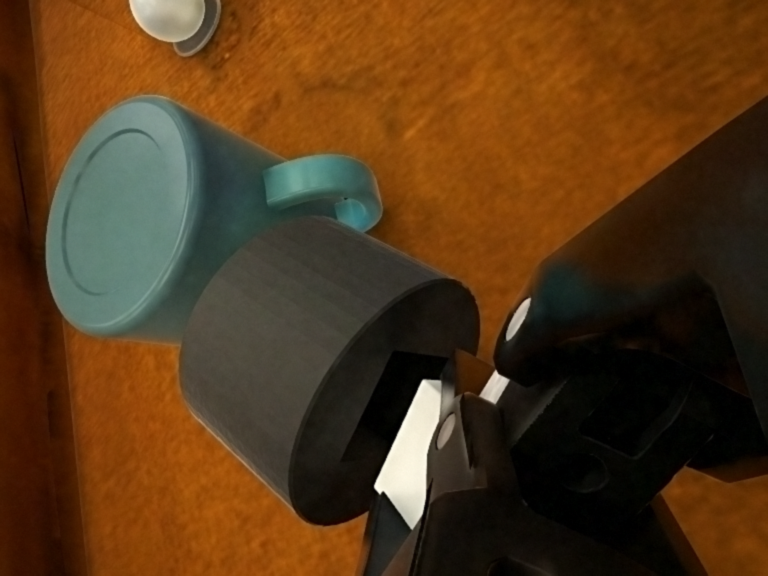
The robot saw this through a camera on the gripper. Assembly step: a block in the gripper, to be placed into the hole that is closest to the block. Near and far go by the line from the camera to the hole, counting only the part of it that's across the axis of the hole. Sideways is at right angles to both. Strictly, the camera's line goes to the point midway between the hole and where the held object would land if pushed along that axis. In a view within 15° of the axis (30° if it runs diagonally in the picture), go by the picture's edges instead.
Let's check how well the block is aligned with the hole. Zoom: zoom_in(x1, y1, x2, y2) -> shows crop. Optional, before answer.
zoom_in(320, 310, 560, 550)
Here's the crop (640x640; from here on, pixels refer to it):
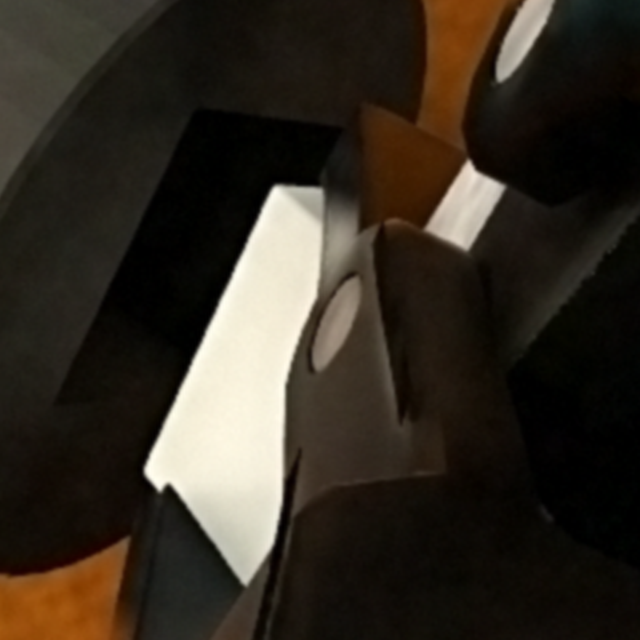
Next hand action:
Swing the block's tail end 7 degrees toward the top of the picture and 12 degrees to the far side, pivoting on its leading end. Roll it 7 degrees clockwise, as seen from its tail end. Then guide it straight in.
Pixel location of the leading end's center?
(320, 328)
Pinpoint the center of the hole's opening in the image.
(210, 257)
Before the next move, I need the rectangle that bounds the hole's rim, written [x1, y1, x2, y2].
[50, 107, 348, 407]
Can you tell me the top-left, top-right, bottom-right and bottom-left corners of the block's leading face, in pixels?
(271, 181), (487, 197), (362, 452), (138, 472)
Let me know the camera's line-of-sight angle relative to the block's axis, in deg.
57 degrees
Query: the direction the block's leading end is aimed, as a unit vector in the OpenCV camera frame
[-0.55, -0.41, 0.72]
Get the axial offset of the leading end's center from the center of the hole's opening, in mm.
11 mm
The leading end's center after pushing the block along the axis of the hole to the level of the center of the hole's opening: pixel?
(211, 253)
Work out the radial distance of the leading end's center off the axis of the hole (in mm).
0 mm
